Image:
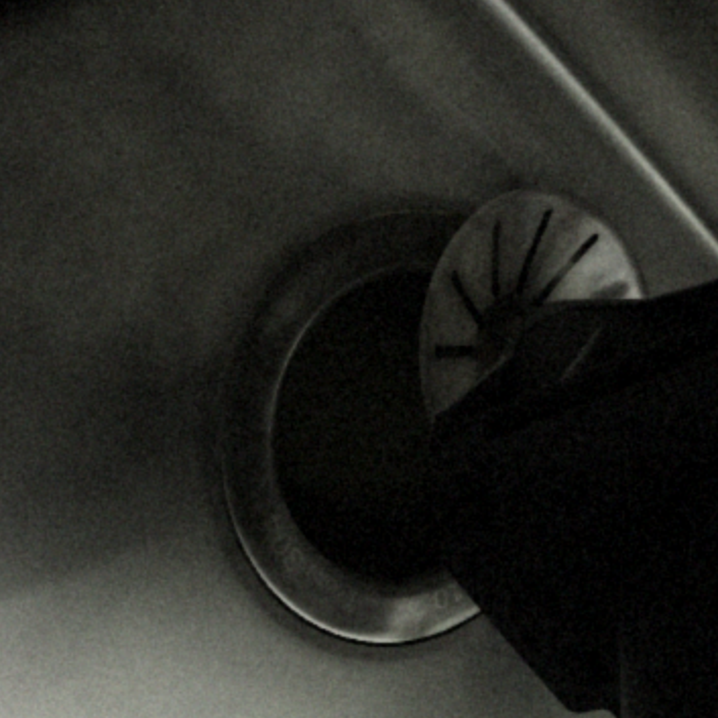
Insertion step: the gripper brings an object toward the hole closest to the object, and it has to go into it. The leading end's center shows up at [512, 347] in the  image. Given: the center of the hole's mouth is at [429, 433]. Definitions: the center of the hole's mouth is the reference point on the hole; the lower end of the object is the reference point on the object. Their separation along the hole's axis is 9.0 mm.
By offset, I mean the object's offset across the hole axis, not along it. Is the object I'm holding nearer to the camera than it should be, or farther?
It's farther than it should be.
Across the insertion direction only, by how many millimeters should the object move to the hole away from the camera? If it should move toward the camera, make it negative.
-17.4 mm
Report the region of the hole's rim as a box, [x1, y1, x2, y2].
[211, 204, 585, 652]
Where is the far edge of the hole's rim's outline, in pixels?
[584, 444]
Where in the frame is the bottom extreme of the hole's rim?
[403, 652]
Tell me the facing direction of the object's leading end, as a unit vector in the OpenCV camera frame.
[-0.65, -0.08, 0.76]
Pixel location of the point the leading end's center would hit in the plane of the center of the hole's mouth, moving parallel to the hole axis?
[490, 346]
